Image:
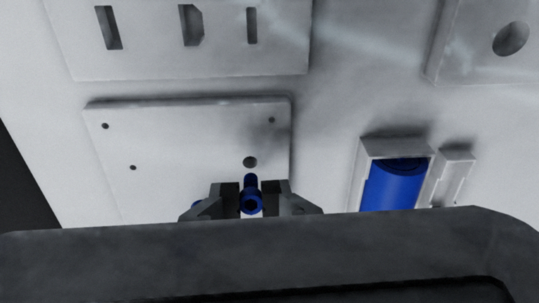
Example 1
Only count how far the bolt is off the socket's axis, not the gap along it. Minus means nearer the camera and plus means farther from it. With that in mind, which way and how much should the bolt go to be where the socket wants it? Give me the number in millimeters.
-4.4 mm
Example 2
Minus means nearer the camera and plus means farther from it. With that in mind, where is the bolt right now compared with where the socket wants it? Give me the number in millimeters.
+4.4 mm
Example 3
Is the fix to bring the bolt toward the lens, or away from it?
Toward the lens, 4.4 mm.
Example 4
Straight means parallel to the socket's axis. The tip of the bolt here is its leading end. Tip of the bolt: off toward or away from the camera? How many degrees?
Away, 12°
